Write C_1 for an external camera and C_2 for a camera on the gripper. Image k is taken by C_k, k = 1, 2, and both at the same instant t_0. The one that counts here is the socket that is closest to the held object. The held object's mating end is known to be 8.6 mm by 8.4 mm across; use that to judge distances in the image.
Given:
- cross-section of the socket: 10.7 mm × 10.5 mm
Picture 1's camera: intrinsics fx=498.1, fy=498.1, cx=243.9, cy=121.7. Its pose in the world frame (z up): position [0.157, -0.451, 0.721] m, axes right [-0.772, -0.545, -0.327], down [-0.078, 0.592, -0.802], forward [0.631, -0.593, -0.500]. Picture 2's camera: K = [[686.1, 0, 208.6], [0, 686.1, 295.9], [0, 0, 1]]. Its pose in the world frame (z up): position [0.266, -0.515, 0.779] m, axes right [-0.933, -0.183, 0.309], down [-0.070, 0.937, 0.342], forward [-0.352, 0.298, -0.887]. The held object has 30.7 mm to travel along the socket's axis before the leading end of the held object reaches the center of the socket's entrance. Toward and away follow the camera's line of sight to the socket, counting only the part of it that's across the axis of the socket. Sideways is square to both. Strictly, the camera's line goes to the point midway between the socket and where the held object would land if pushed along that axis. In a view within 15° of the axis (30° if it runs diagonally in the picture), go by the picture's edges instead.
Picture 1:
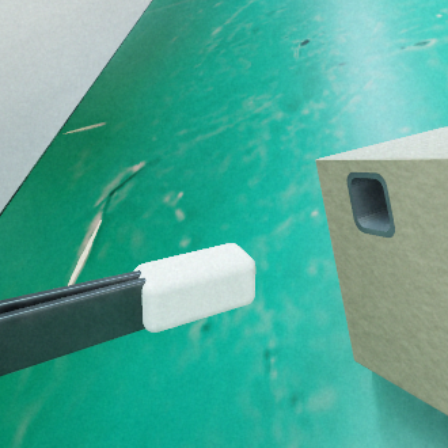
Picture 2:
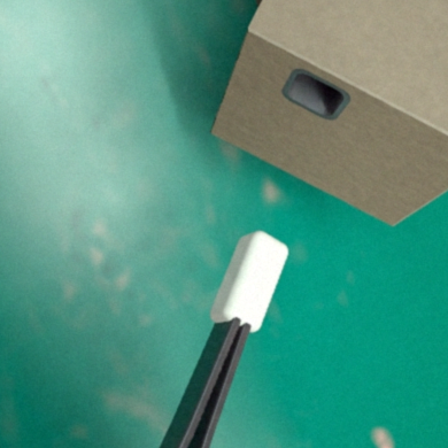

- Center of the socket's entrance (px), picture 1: (369, 203)
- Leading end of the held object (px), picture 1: (246, 270)
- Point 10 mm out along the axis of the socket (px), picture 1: (329, 216)
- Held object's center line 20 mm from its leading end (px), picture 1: (131, 302)
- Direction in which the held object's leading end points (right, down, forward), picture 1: [0.88, -0.10, 0.47]
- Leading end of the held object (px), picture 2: (265, 240)
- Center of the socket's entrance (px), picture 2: (315, 95)
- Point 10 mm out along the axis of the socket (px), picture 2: (295, 136)
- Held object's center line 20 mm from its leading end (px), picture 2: (229, 331)
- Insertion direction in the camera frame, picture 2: [0.42, -0.88, 0.21]
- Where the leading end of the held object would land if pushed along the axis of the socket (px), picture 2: (326, 112)
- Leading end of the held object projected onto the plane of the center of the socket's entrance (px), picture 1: (385, 223)
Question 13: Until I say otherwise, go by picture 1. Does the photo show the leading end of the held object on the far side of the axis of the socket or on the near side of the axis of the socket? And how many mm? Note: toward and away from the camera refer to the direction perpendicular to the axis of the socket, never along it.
2.6 mm to the near side
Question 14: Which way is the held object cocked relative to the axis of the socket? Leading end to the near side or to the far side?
Far side
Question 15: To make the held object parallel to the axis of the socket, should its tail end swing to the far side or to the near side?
Far side
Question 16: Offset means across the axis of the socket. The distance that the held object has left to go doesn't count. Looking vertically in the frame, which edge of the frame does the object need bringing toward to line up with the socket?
The top edge
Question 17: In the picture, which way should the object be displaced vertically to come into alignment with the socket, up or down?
Up
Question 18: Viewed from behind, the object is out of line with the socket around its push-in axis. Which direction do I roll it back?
Counterclockwise
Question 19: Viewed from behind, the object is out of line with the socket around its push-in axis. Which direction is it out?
Clockwise
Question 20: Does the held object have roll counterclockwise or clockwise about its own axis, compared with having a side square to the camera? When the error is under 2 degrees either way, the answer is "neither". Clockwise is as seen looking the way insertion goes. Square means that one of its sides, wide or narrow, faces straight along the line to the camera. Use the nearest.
Clockwise
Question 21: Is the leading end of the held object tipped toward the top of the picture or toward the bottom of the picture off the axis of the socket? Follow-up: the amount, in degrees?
3 degrees down
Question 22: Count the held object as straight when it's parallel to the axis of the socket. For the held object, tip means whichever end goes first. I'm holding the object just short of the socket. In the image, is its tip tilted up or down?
Down
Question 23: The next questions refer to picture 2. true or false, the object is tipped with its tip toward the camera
false
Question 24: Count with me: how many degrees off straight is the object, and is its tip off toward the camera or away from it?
4 degrees, away from the camera.
